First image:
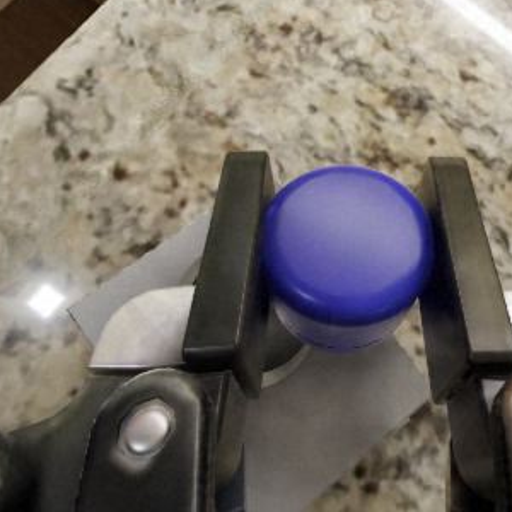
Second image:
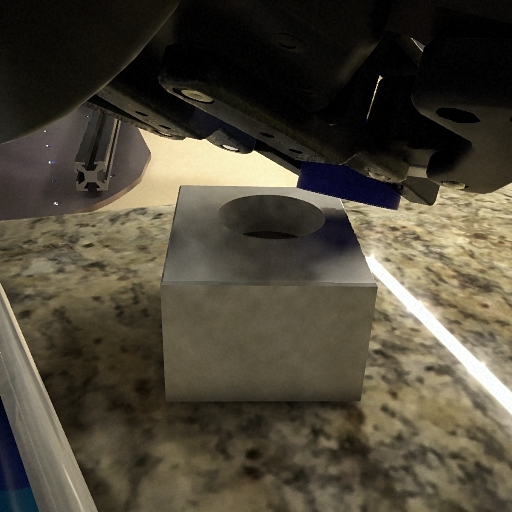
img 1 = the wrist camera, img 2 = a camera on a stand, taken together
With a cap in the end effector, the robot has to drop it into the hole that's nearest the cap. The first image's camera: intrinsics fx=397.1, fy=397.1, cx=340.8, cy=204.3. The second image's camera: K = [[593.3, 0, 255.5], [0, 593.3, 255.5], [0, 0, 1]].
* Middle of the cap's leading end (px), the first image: (341, 279)
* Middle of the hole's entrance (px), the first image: (245, 313)
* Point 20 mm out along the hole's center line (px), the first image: (230, 326)
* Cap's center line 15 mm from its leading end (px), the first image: (345, 247)
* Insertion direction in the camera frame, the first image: [-0.10, 0.15, 0.98]
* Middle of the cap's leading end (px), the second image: (346, 199)
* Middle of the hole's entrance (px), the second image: (271, 215)
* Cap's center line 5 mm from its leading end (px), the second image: (350, 182)
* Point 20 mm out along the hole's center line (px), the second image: (274, 151)
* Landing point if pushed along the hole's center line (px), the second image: (343, 225)
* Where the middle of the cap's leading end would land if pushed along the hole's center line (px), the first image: (337, 278)
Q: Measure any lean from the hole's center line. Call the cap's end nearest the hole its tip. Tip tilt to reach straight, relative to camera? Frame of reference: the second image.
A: 22° away from the camera.
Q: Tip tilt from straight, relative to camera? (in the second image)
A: 22° toward the camera.
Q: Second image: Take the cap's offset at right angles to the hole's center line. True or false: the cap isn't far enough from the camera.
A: True
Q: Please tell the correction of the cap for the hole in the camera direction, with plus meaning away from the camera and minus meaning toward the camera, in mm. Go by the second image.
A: +3.3 mm
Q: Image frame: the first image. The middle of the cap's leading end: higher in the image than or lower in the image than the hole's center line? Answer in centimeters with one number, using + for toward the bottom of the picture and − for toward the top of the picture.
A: -0.76
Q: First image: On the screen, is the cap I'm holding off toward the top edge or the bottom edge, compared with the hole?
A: top
